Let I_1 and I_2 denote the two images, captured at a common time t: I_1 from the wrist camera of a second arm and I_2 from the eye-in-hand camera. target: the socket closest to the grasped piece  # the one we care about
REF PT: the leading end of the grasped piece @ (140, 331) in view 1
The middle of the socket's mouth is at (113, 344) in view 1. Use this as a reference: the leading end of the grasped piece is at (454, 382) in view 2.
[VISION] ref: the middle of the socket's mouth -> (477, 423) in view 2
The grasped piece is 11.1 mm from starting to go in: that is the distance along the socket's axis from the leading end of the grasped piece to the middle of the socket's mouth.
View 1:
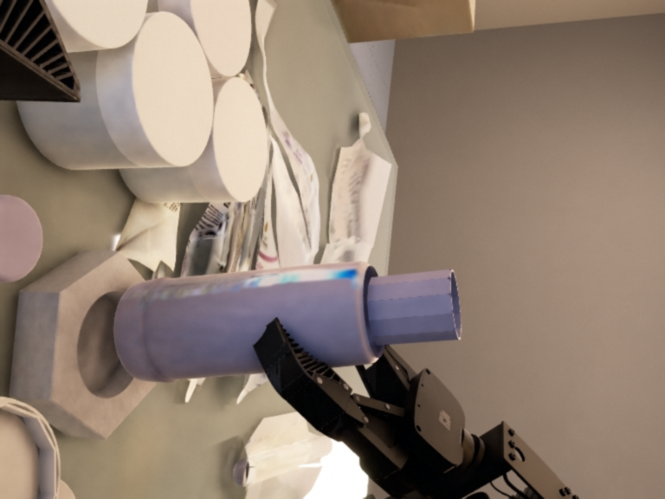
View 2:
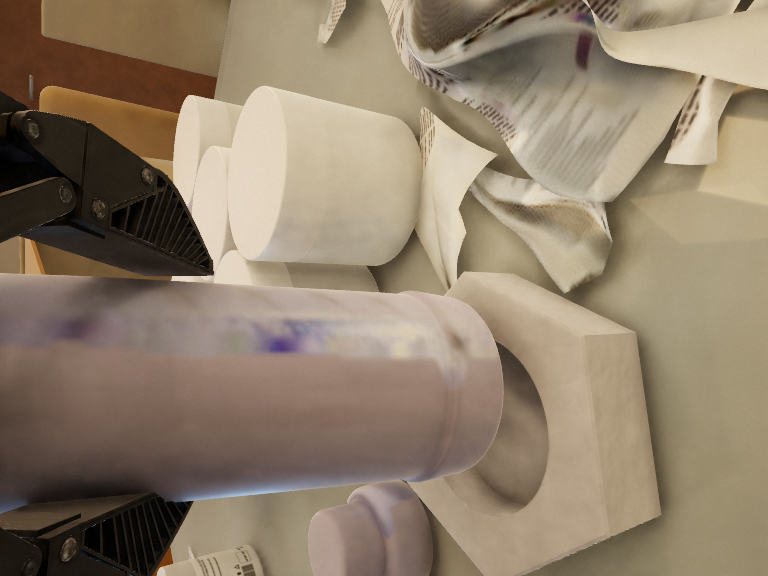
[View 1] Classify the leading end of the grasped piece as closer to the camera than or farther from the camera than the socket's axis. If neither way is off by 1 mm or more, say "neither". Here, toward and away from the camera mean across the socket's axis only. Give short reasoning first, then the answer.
View 1: leading end at (140, 331), socket at (113, 344)
View 2: leading end at (454, 382), socket at (477, 423)
Let g be the gap along the axis, d the offset away from view 1's camera, and s the offset downward in view 1
s ≈ -10.2 mm
In view 1 it looks 18.0 mm out along the axis: 0.81 g + 0.59 d + 0.01 s = 18.0
In view 2 it looks 6.2 mm out along the axis: 0.74 g - 0.46 d - 0.49 s = 6.2
Solving: g = 11.2 mm, d = 15.4 mm
Answer: Farther
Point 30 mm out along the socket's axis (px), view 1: (149, 346)
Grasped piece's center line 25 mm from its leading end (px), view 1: (170, 329)
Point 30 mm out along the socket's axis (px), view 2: (423, 432)
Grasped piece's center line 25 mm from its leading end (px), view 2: (403, 383)
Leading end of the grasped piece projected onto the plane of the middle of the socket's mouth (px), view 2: (473, 380)
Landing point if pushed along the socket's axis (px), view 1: (127, 330)
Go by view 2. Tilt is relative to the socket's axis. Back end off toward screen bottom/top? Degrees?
Toward screen top, 5°
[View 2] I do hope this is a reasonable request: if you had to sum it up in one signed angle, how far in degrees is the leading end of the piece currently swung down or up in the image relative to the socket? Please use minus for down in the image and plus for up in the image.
-5°
